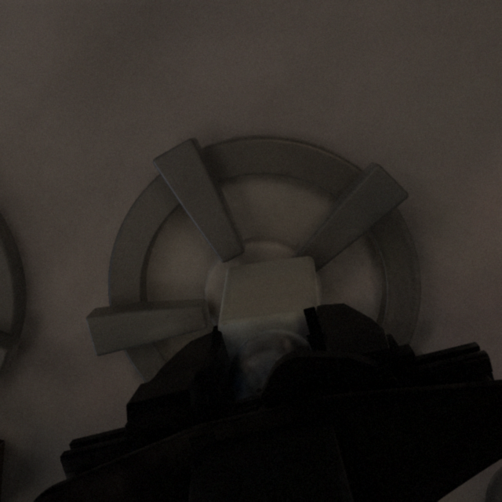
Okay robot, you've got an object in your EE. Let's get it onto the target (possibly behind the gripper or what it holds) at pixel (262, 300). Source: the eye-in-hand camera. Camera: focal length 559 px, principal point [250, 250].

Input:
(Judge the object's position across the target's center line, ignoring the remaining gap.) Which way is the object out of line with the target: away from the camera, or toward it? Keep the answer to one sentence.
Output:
It is out of line toward the camera.
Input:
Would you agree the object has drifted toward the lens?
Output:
Yes
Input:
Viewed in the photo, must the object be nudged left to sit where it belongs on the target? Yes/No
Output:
Yes
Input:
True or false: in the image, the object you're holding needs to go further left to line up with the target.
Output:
True
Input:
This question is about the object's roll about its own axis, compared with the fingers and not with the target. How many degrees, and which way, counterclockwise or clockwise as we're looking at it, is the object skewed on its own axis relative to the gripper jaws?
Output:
7 degrees clockwise
